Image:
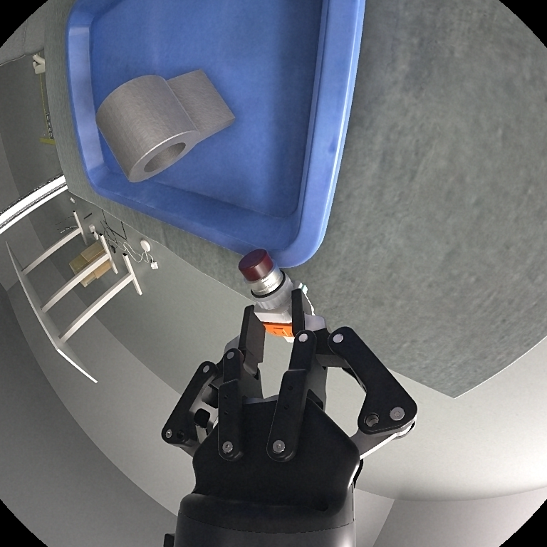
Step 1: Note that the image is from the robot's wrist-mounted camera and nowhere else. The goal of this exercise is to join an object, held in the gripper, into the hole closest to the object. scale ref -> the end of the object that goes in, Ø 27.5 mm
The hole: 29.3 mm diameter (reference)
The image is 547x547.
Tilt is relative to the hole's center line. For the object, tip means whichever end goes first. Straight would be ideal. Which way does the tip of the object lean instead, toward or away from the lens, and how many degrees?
Toward the lens, 11°
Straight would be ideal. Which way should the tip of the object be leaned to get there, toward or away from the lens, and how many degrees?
Away from the lens, 11°
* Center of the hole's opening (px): (164, 157)
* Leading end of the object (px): (251, 258)
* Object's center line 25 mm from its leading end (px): (269, 286)
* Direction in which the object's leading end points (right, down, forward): [-0.46, -0.73, -0.51]
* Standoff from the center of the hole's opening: 82 mm
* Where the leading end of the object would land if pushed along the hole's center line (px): (180, 148)
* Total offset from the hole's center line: 11 mm
